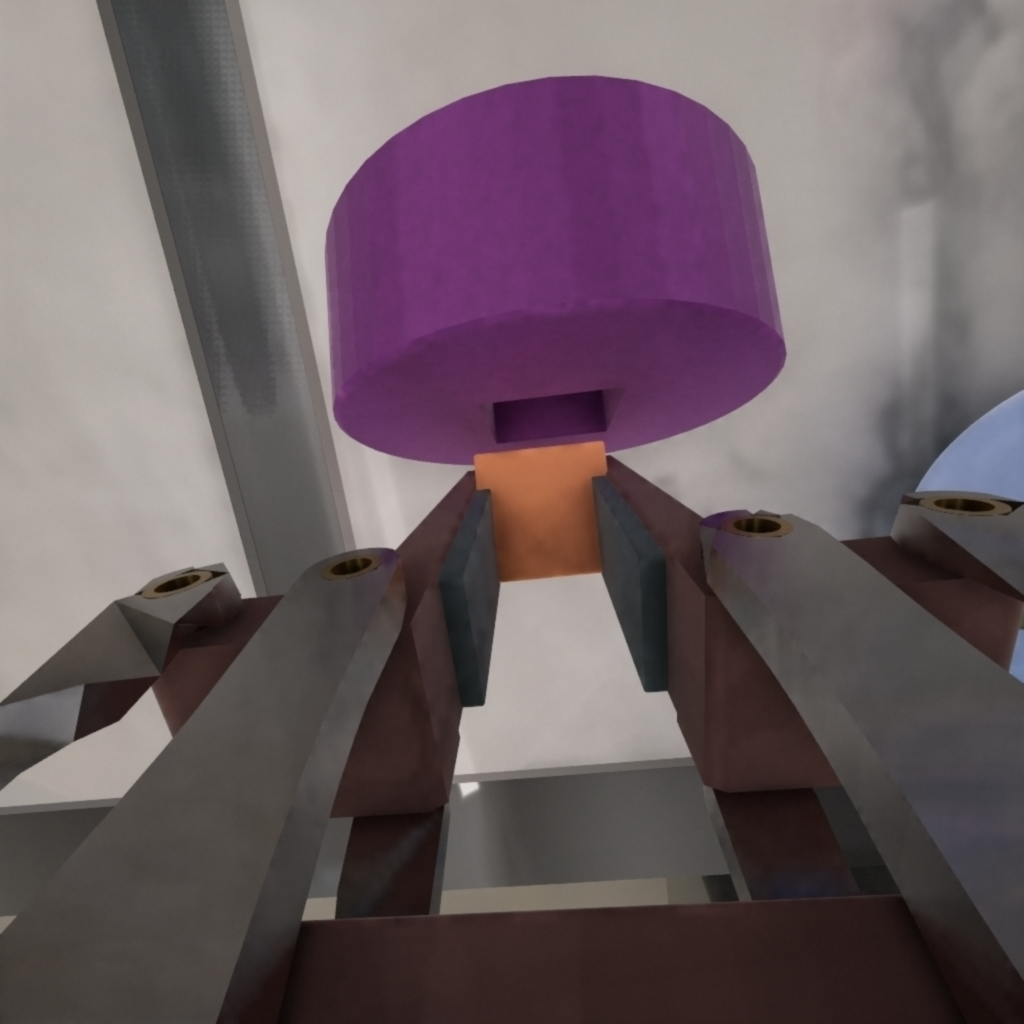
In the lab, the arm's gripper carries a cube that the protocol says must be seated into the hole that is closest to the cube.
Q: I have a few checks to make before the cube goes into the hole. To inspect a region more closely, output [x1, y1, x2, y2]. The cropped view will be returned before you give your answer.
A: [410, 330, 720, 640]
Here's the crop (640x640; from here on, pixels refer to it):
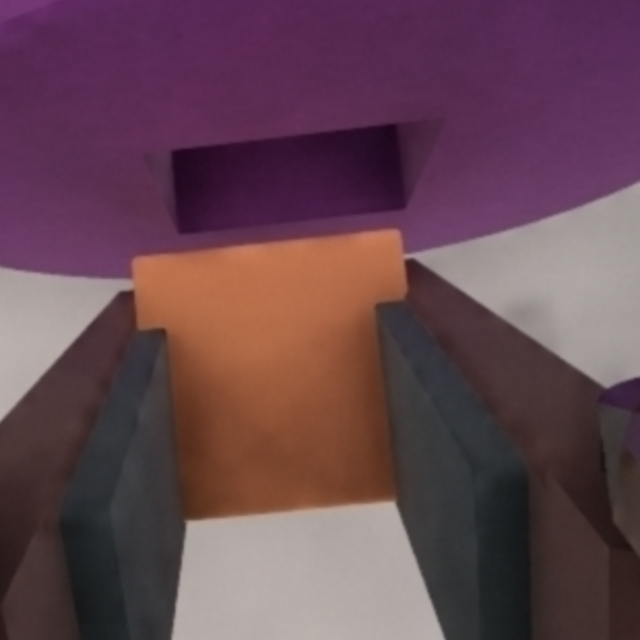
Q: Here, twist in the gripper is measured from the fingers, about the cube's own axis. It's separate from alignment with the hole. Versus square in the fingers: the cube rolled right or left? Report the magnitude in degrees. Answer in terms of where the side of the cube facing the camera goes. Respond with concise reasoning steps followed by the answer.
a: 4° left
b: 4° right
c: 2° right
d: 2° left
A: Across its leading end, its midline runs from [147, 284] to [381, 259]
Square in the fingers, that would run from [148, 285] to [382, 258]
So it's rolled about 2° right
=> c
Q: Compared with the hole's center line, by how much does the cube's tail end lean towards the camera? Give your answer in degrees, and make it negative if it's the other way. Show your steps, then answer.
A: If it were straight, the cube would be seen about 78° from end-on
It's seen about 78° from end-on
Its tail end leans 78 - 78 = 0°
=> 0
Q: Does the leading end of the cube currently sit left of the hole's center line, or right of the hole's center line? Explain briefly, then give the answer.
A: Leading end at [264, 272], hole at [291, 185]
Gap along the axis ≈ 8.8 mm
Pushed straight in, it lands at [256, 200]
Its miss has a component of 36.3 px left
Scale that way ≈ 8.65 px/mm
Offset = 36.3 / 8.65 = 4.2 mm
=> left
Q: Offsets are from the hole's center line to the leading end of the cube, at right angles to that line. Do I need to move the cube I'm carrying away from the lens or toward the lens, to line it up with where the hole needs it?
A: I need to move it toward the lens.
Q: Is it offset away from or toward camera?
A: Away
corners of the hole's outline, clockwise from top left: [141, 153], [447, 117], [405, 209], [178, 234]
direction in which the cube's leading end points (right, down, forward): [-0.10, -0.99, 0.10]
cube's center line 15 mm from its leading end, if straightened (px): [276, 399]
